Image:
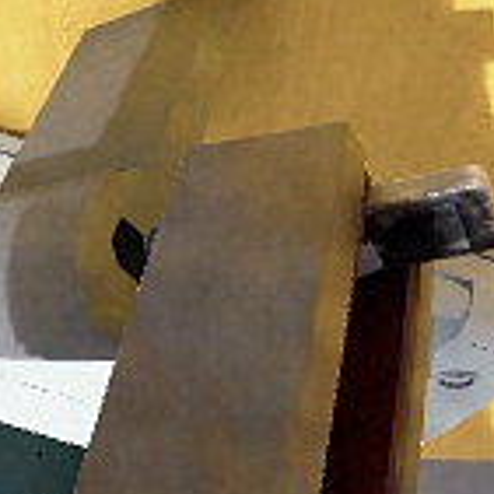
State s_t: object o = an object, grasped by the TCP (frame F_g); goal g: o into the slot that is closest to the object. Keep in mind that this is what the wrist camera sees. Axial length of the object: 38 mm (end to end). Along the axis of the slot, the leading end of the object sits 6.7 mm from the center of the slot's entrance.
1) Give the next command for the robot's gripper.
Swing the object's rear end 5° toward the viewer, pivoting on its leading end. Shift the object 4.3 mm away from the viewer. Then push it straight in.
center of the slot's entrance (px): (146, 263)
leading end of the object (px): (167, 263)
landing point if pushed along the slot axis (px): (123, 268)
